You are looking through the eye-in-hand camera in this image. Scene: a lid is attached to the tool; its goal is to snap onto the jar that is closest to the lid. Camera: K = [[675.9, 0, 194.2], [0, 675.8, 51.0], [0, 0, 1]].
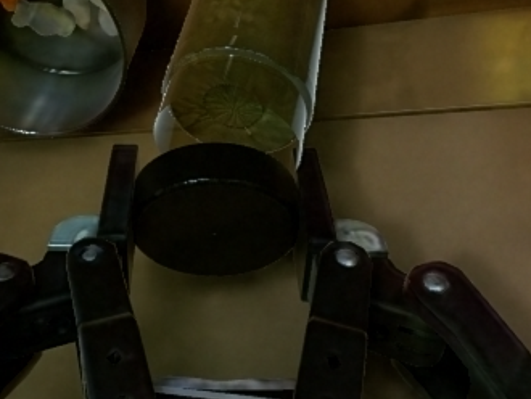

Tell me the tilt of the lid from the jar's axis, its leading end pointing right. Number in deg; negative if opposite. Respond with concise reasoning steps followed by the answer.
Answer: Leading end at (214, 194)
10 mm back along its center line: (214, 225)
If it were straight, that would be at (207, 225)
The difference has a component of 7.7 px right
At about 3.79 px/mm, that's 7.7 / 3.79 = 2.0 mm
Its tail end leans asin(2.0 / 10) = 12° that way, so its leading end points left
Answer: -12
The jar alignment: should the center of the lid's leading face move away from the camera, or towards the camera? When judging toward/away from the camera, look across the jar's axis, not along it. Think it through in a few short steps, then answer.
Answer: Leading end at (214, 194), jar at (234, 110)
Gap along the axis ≈ 19.1 mm
Pushed straight on, it lands at (227, 141)
Its miss has a component of 32.0 px away from the camera
Scale that way ≈ 2.25 px/mm
Offset = 32.0 / 2.25 = 14.2 mm
Answer: Towards
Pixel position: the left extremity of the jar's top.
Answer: (169, 94)
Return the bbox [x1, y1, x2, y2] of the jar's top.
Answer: [170, 61, 301, 153]
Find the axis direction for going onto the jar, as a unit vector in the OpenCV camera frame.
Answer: [0.22, -0.67, 0.71]
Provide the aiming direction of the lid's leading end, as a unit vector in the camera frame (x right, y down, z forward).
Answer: [0.01, -0.67, 0.74]
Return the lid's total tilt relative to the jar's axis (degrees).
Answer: 12
